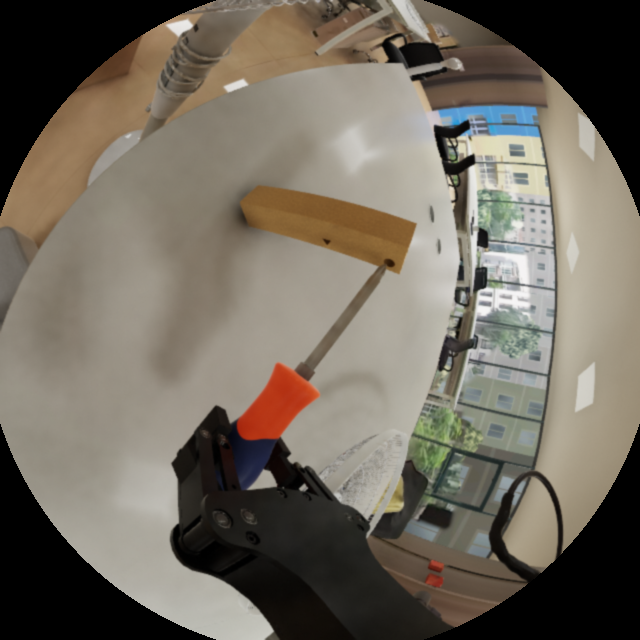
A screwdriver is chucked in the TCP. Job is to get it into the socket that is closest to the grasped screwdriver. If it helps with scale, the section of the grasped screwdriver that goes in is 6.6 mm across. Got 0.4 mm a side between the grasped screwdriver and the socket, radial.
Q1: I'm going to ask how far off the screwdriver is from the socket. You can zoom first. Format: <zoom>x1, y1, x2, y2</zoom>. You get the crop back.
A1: <zoom>330, 230, 430, 330</zoom>
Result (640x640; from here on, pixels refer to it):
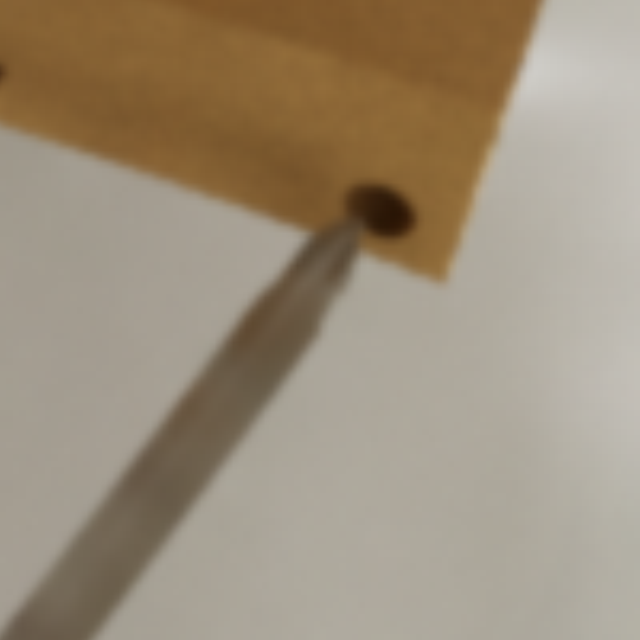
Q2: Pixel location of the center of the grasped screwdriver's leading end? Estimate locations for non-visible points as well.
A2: (357, 221)
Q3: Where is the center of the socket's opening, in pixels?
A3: (379, 211)
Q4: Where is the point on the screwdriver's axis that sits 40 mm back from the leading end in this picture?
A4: (117, 544)
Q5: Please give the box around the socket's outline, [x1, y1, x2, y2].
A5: [343, 183, 415, 238]
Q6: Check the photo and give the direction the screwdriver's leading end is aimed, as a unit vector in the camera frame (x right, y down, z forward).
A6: [0.61, -0.77, 0.18]
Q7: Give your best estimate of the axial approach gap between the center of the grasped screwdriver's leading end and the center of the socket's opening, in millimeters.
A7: 4.1 mm
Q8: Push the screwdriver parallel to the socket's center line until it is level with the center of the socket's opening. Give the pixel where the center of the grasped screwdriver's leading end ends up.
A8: (370, 192)
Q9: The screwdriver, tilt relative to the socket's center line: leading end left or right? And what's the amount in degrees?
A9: Right, 11°
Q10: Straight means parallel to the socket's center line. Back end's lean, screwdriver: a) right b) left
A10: b
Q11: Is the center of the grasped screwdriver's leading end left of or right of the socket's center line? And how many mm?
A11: Left, 1.6 mm
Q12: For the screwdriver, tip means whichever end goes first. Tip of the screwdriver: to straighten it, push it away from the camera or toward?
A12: Away
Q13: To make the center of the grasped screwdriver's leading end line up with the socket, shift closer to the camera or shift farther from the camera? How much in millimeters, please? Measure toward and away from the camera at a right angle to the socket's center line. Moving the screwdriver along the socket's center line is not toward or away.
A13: Farther, 2.0 mm
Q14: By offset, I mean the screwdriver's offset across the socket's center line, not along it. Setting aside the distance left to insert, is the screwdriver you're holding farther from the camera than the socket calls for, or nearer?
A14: Nearer
